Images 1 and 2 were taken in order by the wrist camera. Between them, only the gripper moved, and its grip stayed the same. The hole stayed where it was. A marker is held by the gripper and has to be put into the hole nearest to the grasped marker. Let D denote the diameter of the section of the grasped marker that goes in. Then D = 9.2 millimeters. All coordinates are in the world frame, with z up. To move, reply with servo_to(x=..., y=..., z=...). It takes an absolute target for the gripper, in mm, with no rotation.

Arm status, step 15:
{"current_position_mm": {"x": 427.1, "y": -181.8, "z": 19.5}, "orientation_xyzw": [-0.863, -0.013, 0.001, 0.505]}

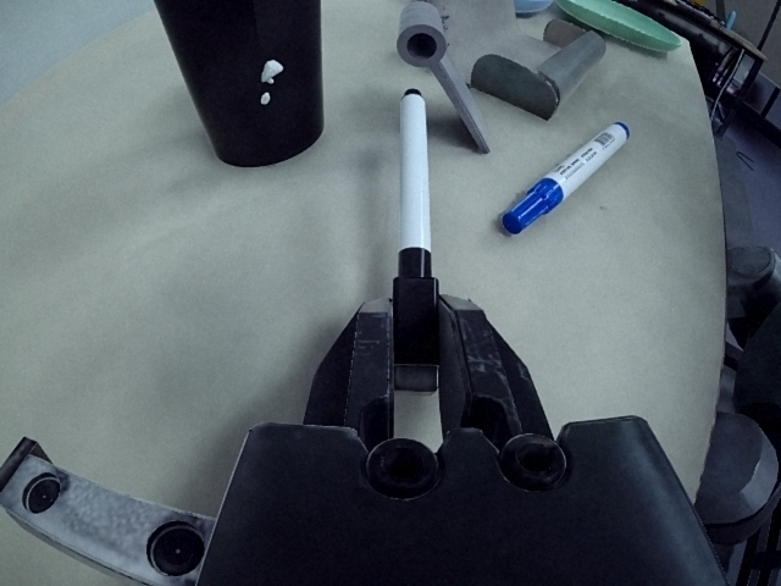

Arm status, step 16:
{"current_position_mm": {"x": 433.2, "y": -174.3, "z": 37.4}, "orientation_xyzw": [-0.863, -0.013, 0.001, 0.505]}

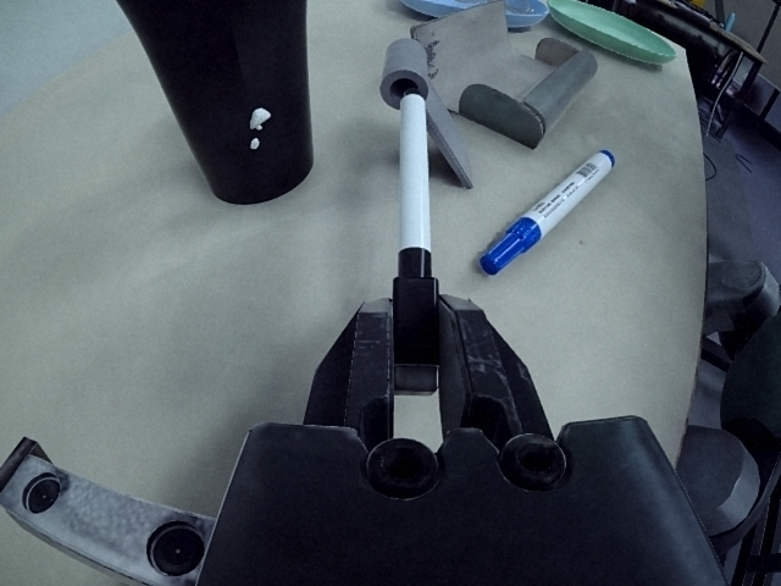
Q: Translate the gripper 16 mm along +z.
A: servo_to(x=433.2, y=-174.3, z=53.4)

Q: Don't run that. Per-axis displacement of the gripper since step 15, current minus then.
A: {"x": 6.1, "y": 7.5, "z": 17.9}

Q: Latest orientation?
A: [-0.863, -0.013, 0.001, 0.505]
